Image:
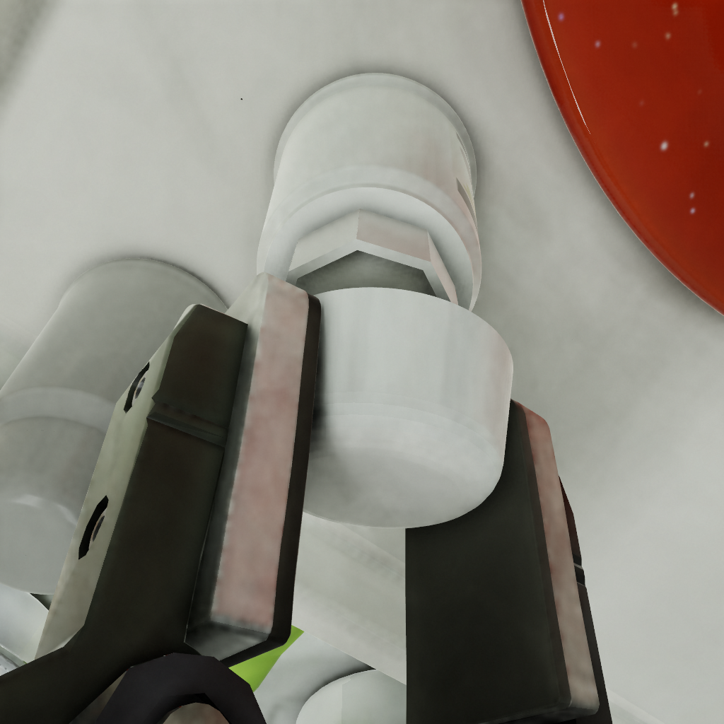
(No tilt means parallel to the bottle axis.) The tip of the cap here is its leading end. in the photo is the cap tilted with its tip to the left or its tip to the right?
right

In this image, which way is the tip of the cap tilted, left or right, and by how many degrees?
Right, 2.5 degrees

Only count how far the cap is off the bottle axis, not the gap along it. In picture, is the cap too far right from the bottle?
Yes

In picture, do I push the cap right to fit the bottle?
No

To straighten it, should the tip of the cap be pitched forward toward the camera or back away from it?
The tip should be pitched back away from the camera.
